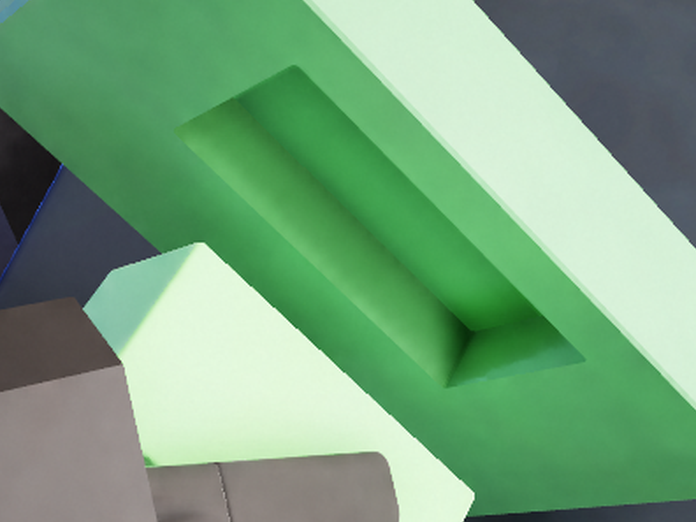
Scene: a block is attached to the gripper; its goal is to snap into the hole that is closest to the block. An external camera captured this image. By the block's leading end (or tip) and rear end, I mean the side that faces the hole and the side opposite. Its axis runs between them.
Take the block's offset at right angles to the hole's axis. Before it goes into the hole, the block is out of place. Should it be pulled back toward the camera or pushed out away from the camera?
Pulled back

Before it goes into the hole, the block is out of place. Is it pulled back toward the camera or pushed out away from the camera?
Pushed out

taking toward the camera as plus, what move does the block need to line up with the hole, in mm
+12.8 mm

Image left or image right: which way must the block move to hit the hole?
Image right

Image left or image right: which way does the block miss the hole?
Image left

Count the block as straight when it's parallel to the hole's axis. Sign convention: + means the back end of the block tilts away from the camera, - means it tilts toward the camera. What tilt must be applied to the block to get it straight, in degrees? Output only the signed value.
-3
